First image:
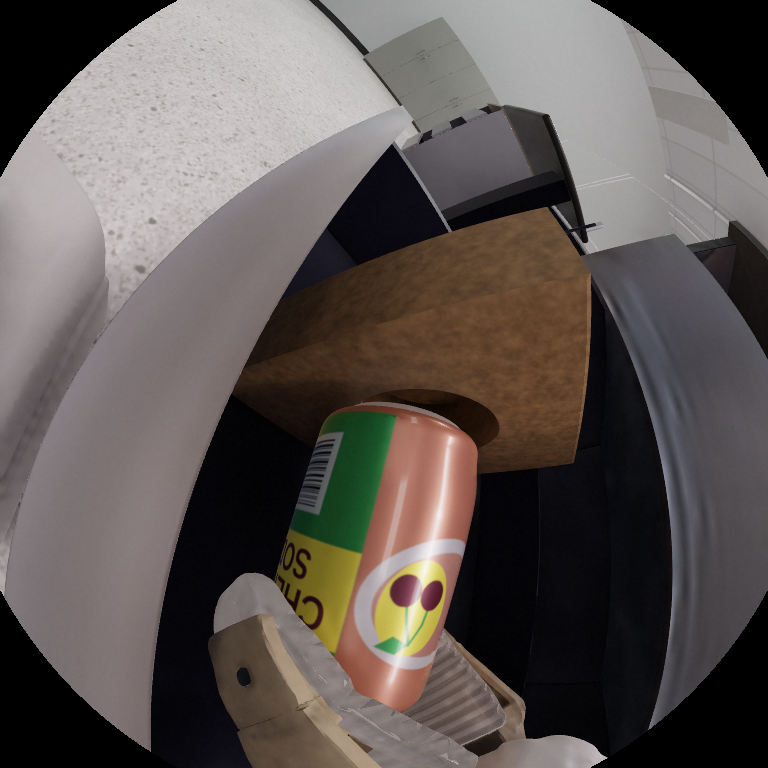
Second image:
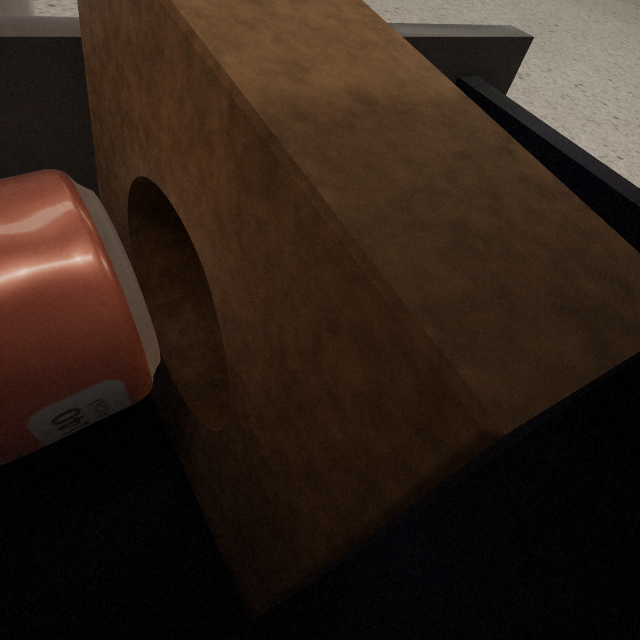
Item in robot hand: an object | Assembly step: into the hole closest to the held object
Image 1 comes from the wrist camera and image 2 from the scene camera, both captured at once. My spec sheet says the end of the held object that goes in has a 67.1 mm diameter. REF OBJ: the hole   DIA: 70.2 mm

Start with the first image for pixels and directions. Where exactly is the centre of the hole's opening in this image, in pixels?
(425, 429)

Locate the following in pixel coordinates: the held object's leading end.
(404, 429)

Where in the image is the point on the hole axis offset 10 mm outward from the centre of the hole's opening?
(423, 448)

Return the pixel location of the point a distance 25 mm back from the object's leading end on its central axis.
(390, 486)

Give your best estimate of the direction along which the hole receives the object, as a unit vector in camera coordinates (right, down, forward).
[0.14, -0.83, 0.55]

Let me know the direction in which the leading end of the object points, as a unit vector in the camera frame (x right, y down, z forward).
[0.23, -0.85, 0.47]

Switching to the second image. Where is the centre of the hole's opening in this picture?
(172, 307)

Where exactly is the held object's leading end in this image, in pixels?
(126, 279)

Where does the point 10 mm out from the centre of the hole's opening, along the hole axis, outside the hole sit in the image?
(135, 318)

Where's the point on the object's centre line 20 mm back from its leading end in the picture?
(50, 304)

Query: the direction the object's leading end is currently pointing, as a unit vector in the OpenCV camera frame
[0.84, -0.36, 0.40]

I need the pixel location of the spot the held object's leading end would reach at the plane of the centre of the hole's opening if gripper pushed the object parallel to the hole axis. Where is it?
(151, 273)

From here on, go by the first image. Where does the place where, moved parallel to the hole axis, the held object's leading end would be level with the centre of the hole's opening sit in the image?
(405, 415)

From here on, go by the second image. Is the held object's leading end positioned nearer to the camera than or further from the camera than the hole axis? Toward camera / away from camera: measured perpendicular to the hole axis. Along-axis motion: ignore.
Further

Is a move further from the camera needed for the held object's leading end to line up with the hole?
No

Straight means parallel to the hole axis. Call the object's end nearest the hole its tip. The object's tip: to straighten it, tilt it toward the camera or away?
Away, by 5°.

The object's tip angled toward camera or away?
toward

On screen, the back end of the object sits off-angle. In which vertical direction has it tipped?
Down

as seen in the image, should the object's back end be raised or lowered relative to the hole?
it should be raised.

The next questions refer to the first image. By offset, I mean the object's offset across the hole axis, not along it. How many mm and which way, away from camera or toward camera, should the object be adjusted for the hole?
12.7 mm away from the camera.

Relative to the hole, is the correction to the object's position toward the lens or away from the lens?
Away from the lens
